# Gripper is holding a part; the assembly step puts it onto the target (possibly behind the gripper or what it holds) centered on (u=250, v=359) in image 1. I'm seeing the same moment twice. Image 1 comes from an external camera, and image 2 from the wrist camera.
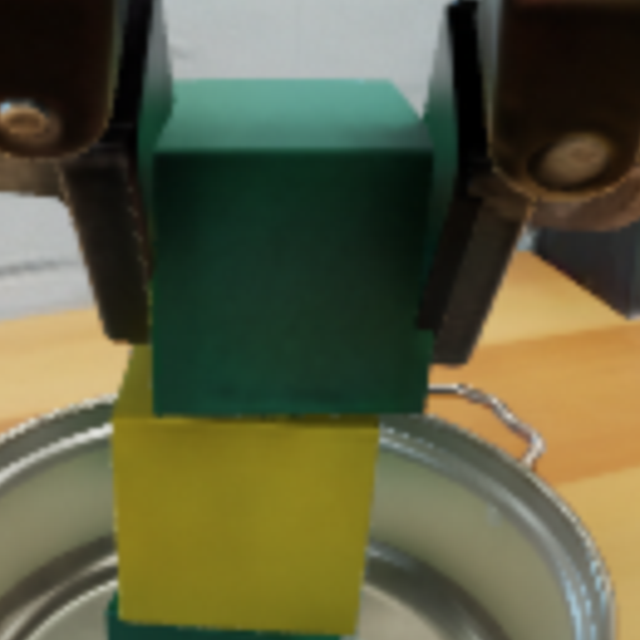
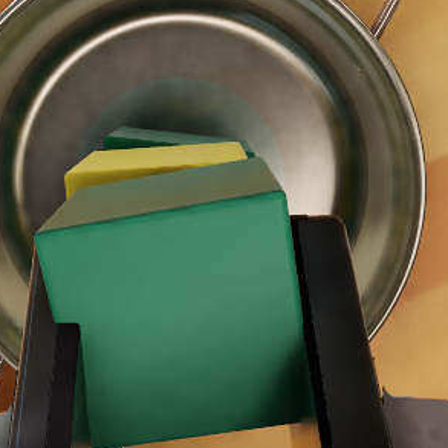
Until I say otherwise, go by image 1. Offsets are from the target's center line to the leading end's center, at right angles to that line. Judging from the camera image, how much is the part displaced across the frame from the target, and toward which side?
3.3 mm toward the right
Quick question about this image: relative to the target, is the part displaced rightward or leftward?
It's displaced rightward.
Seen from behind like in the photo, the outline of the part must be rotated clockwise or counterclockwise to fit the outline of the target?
clockwise
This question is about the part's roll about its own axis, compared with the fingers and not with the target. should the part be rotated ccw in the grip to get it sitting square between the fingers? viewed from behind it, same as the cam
no
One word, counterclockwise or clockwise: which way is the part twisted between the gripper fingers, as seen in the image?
counterclockwise
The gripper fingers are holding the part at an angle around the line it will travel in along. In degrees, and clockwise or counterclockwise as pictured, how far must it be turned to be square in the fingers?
7 degrees, clockwise
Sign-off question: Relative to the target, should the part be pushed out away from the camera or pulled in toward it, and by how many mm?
Out away from the camera, 0.7 mm
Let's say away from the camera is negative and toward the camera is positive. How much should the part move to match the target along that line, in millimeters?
-0.7 mm
